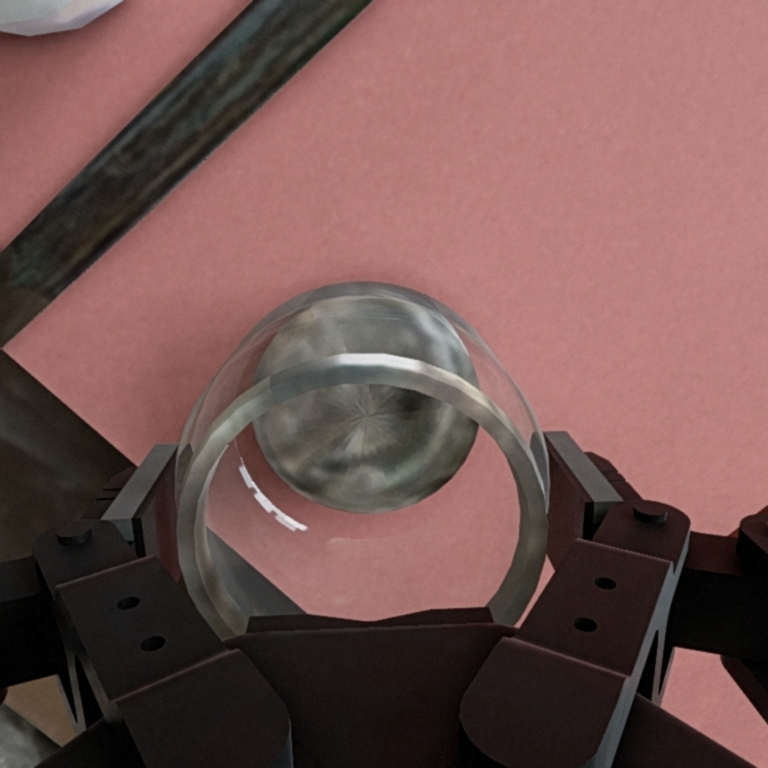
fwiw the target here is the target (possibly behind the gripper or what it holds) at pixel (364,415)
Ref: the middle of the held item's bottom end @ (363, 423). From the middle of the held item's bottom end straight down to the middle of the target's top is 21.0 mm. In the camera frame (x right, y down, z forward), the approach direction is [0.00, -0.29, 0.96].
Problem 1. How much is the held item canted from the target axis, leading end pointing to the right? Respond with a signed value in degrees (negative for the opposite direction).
-1
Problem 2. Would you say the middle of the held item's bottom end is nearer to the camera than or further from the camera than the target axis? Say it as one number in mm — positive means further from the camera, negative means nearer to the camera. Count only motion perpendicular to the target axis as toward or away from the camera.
-5
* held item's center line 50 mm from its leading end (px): (363, 510)
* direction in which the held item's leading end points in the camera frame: [-0.03, -0.28, 0.96]
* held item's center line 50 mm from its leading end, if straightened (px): (356, 512)
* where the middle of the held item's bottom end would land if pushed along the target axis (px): (365, 399)
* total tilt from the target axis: 2°
